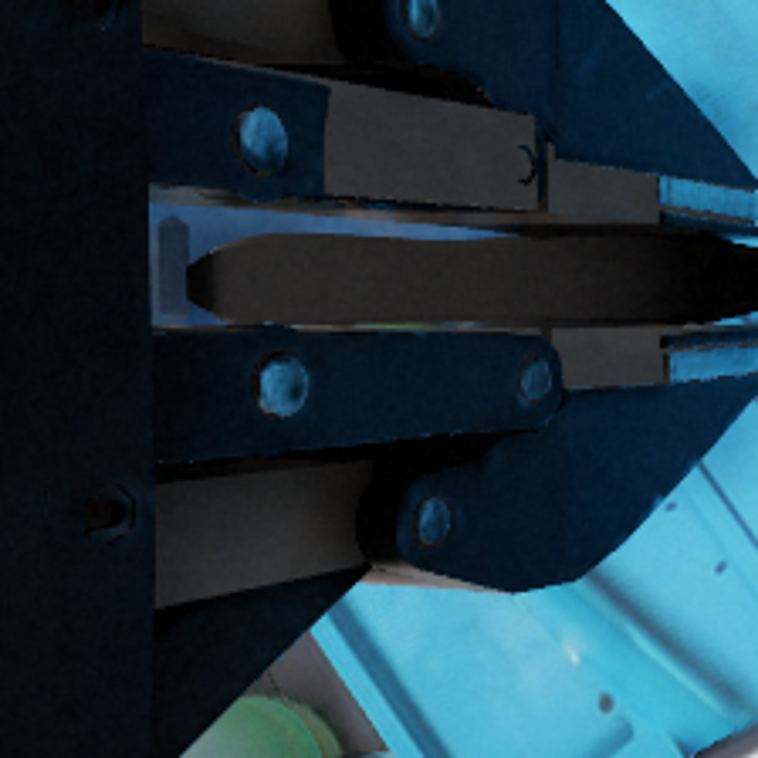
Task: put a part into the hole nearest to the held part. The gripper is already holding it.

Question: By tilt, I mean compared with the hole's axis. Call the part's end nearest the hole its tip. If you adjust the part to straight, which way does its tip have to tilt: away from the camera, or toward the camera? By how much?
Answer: Toward the camera, 3.8 degrees

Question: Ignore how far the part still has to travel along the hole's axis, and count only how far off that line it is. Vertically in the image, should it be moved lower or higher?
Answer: Higher

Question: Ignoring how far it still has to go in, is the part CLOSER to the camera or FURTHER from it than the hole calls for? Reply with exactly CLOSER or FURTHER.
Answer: FURTHER
